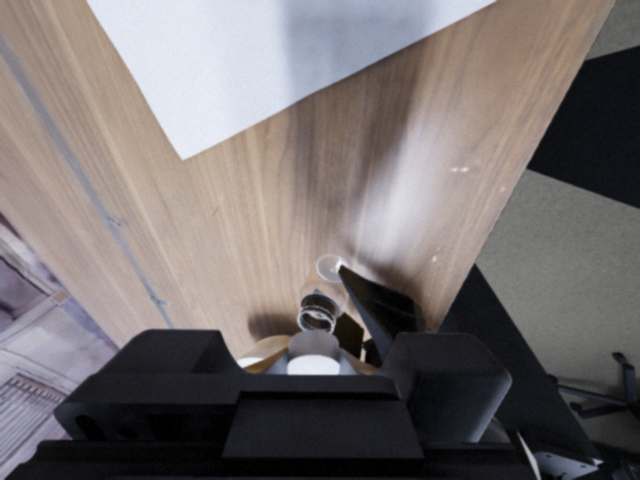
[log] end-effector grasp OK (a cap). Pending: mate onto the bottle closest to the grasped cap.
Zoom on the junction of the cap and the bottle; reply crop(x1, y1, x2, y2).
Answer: crop(250, 280, 360, 390)
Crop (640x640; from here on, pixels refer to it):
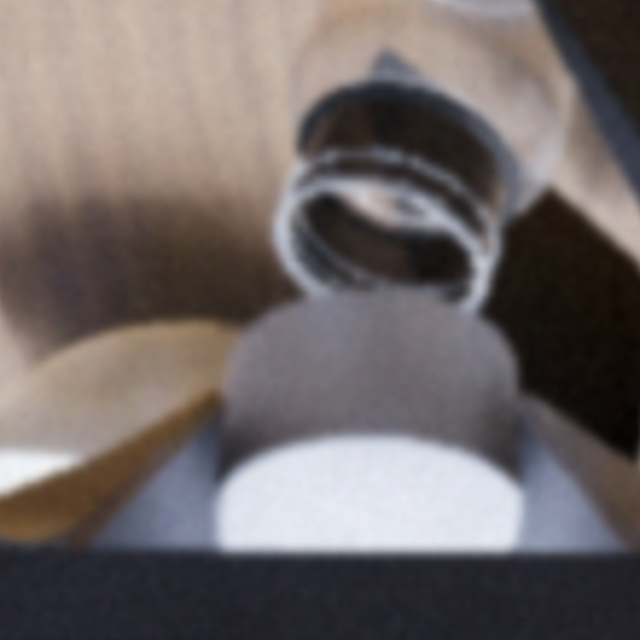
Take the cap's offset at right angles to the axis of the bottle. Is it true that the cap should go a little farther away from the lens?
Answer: Yes
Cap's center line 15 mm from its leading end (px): (376, 497)
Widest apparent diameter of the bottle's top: 226 px
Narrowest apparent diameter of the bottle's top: 135 px
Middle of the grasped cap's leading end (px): (377, 372)
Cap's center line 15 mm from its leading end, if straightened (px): (344, 491)
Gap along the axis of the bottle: 20 mm
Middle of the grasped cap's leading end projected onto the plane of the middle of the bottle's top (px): (416, 239)
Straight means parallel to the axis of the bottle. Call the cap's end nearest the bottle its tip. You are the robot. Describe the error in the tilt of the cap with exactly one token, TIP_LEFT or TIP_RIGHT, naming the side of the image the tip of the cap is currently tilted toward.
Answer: TIP_LEFT
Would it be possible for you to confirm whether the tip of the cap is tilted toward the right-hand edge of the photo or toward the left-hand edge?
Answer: It is tilted toward the left-hand edge.
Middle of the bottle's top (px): (378, 261)
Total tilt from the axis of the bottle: 14.8°
